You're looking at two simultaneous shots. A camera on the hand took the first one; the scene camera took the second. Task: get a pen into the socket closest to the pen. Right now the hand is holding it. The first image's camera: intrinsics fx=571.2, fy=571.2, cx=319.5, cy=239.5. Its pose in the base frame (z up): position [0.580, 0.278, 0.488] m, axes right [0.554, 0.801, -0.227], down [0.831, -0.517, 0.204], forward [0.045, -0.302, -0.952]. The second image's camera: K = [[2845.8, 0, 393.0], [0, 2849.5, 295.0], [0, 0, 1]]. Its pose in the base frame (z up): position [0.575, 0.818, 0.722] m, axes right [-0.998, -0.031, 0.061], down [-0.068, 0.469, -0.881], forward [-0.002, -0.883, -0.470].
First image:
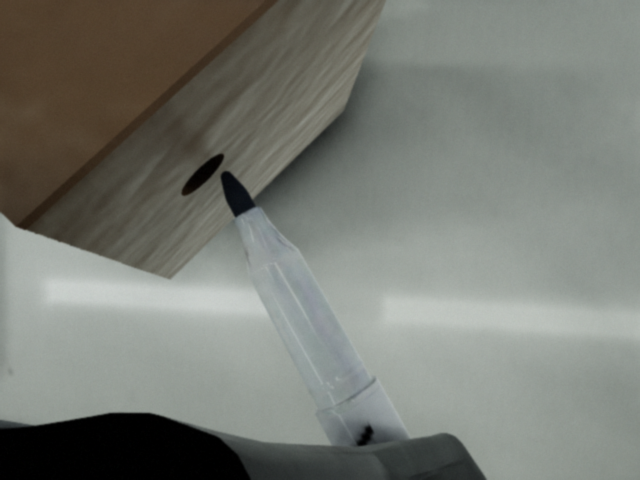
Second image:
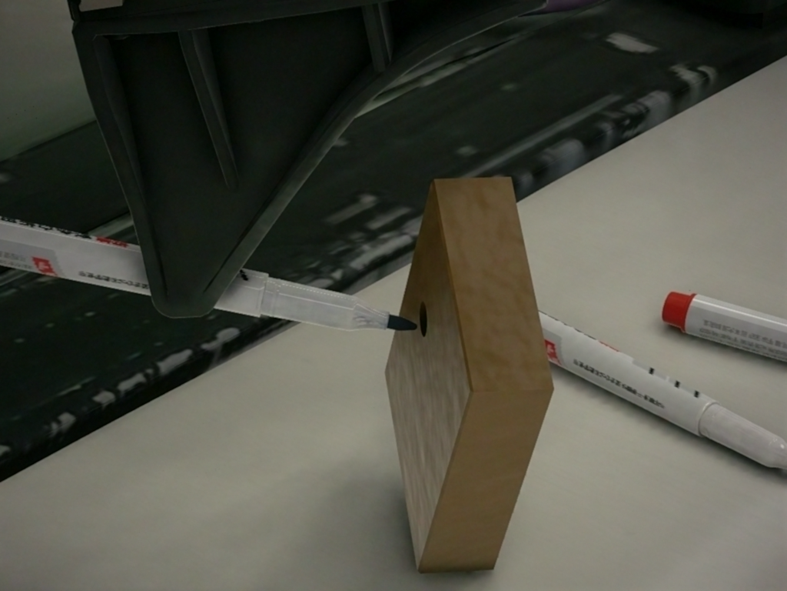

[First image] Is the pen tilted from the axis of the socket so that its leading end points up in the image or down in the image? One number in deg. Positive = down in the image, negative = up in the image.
-17
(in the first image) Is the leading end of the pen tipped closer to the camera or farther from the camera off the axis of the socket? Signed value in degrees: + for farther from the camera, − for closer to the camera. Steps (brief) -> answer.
If it were straight, the pen would be seen about 77° from end-on
It's seen about 76° from end-on
Its tail end leans 77 - 76 = 1° closer to the camera, so its leading end points farther from the camera
=> 1
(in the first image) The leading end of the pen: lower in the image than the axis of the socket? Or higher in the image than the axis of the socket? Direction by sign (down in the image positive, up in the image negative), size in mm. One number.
-2.4
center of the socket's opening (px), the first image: (203, 174)
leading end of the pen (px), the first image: (223, 171)
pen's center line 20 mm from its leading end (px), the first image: (290, 294)
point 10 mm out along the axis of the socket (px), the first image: (252, 223)
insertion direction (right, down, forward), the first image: [-0.72, -0.70, 0.02]
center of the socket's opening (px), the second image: (423, 319)
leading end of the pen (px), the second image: (417, 327)
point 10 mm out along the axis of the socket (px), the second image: (380, 320)
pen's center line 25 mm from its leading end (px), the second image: (310, 305)
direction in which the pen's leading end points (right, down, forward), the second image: [0.98, 0.20, 0.02]
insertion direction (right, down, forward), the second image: [0.98, -0.04, 0.19]
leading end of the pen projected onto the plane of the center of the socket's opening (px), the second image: (425, 327)
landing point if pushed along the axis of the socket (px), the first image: (214, 163)
